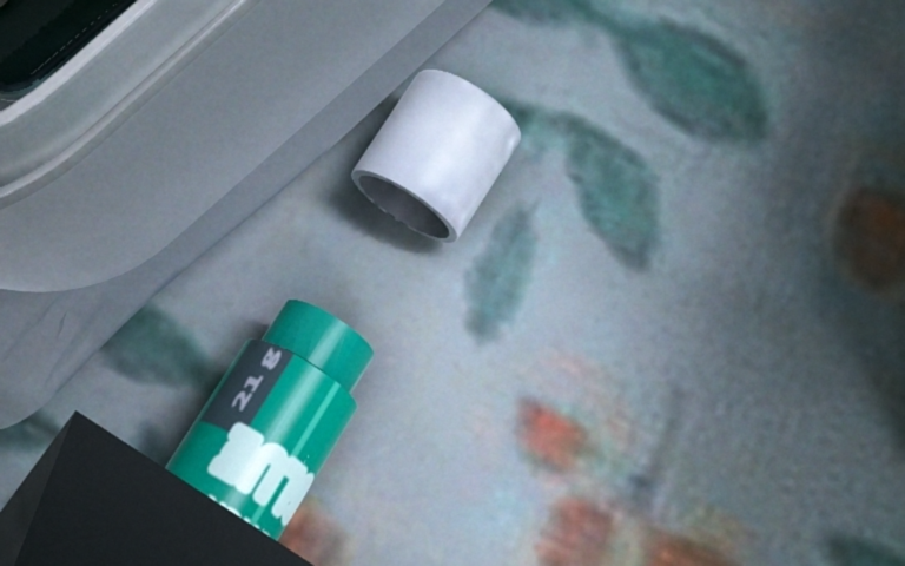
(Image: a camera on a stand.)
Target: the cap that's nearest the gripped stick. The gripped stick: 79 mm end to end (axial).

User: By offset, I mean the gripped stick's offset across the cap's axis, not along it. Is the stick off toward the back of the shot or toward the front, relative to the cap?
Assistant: Toward the front
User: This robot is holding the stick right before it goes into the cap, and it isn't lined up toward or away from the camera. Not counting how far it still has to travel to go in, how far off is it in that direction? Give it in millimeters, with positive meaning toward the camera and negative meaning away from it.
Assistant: +3 mm
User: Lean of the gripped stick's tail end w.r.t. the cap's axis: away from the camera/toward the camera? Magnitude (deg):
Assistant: 6° toward
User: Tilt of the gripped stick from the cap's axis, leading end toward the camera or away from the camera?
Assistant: Away
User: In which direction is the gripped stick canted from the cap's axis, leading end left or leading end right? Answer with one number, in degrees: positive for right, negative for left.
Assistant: -1
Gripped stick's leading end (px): (330, 328)
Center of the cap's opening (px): (403, 207)
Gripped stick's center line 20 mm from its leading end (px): (274, 418)
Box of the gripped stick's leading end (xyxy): [285, 299, 374, 357]
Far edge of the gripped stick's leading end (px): (323, 339)
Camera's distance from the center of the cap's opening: 29.4 cm
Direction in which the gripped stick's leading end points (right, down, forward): [0.49, -0.81, 0.32]
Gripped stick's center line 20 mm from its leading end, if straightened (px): (271, 419)
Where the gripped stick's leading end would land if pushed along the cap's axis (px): (409, 206)
